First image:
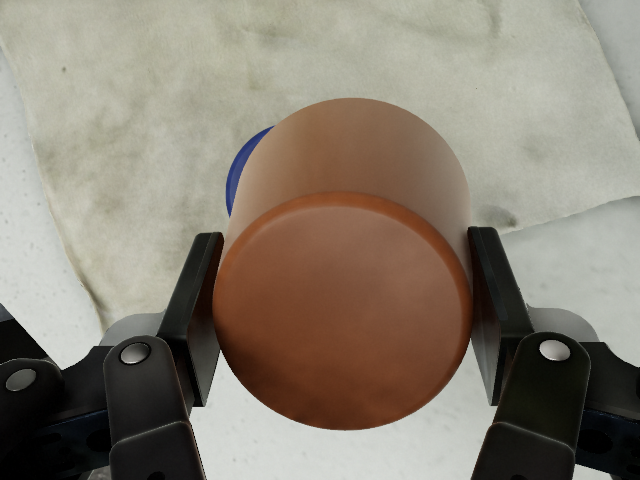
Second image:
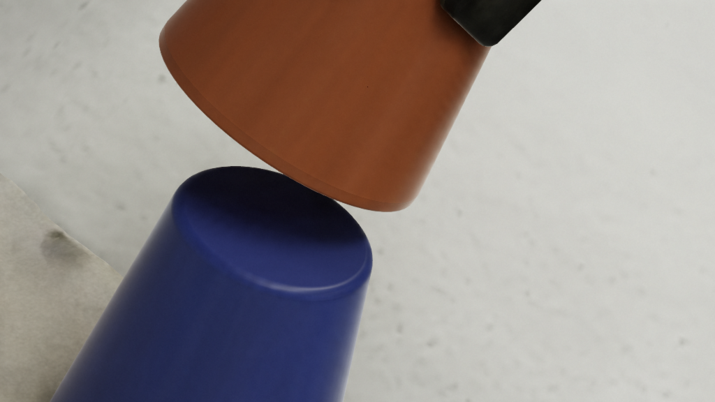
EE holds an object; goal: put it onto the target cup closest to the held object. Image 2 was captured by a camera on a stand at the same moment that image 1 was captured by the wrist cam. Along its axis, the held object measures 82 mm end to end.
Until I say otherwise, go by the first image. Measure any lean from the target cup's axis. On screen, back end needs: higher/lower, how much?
Higher, 16.8°
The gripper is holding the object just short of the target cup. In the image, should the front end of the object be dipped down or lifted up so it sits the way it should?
down
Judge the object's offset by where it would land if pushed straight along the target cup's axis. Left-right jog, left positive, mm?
21.2 mm
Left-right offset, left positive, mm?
-21.2 mm
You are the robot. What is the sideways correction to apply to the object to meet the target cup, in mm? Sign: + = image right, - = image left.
-21.2 mm
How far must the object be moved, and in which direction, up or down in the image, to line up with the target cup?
9.2 mm up
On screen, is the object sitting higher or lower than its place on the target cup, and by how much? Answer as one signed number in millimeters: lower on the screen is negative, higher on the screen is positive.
-9.2 mm
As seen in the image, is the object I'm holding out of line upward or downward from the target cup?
downward
